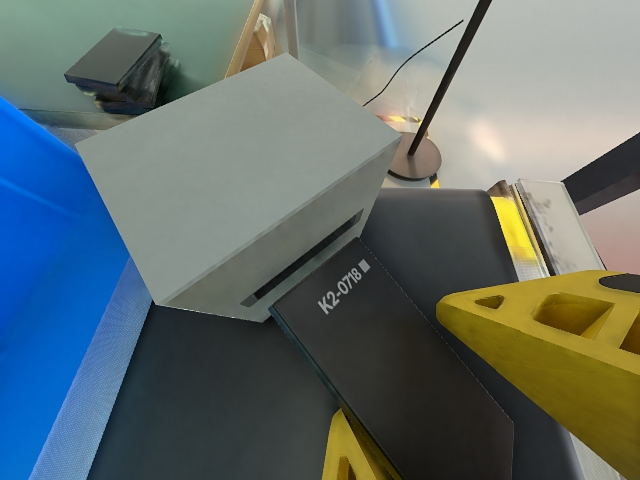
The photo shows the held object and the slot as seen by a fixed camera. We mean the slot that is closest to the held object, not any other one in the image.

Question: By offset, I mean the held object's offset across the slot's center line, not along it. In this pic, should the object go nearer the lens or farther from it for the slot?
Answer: Farther

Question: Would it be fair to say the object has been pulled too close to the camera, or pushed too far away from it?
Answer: pulled

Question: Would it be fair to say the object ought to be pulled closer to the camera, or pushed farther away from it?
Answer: pushed

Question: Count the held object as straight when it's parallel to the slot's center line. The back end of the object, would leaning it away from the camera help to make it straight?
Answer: No

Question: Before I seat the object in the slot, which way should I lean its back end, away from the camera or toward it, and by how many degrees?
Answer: Toward the camera, by 12.3 degrees.
